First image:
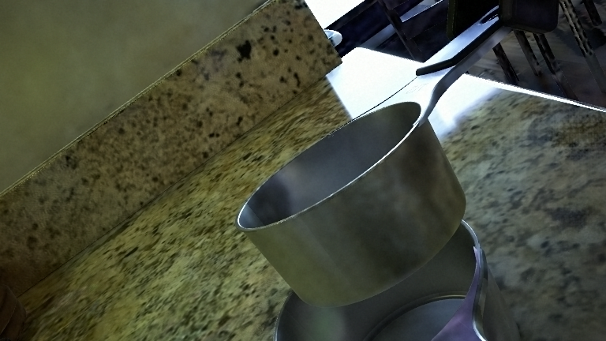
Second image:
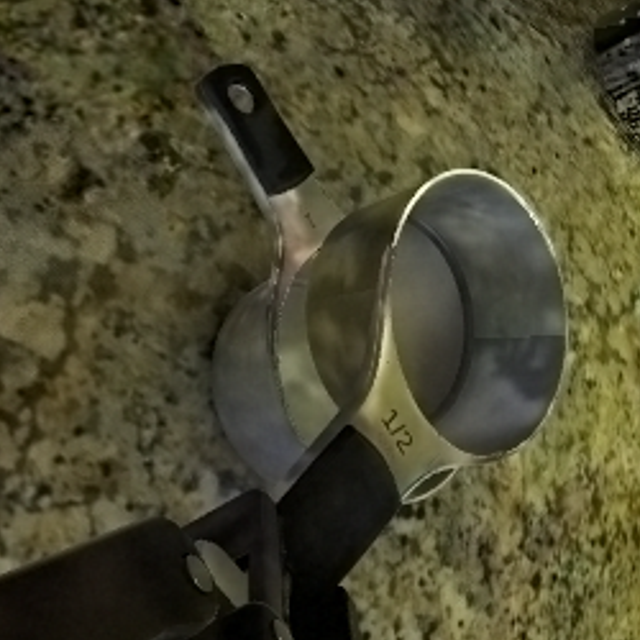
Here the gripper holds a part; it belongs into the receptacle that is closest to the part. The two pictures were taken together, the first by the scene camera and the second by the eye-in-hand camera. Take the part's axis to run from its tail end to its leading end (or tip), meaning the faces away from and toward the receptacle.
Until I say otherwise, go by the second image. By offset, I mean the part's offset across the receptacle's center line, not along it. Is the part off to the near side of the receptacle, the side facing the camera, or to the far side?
near
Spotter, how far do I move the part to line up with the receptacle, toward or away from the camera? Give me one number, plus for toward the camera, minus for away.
-14 mm
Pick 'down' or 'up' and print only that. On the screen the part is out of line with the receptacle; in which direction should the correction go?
down
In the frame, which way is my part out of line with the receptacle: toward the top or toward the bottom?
top
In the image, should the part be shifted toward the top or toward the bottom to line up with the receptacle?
Toward the bottom
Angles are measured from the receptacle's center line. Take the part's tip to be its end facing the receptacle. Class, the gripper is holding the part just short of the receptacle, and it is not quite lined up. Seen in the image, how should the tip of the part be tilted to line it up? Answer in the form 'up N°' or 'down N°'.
down 8.0°
